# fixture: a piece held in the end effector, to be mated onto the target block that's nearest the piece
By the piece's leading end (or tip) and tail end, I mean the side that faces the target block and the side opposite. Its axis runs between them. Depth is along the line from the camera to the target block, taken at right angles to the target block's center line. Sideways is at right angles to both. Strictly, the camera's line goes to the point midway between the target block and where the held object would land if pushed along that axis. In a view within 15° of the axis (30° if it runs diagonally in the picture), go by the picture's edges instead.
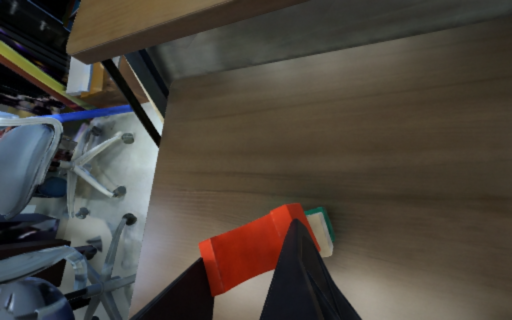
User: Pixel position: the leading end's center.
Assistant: (267,241)

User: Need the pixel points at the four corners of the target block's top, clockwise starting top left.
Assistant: (243,231), (318,212), (333,256), (252,271)

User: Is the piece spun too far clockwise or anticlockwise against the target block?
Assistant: anticlockwise

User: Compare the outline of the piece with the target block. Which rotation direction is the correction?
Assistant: Clockwise

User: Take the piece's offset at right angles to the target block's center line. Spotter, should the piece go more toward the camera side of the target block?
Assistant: Yes

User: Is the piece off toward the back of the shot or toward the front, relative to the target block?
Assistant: Toward the back

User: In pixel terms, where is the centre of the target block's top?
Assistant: (284,242)

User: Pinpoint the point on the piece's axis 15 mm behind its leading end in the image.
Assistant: (257,246)

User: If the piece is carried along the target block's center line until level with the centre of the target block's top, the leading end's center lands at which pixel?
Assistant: (279,236)

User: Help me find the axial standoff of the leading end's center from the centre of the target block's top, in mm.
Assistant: 26

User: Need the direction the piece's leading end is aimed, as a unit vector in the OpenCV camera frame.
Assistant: [0.44, 0.17, 0.88]

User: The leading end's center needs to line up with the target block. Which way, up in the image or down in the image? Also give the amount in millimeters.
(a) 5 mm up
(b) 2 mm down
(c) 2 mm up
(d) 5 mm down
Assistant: d

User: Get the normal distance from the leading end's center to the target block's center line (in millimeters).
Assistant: 6
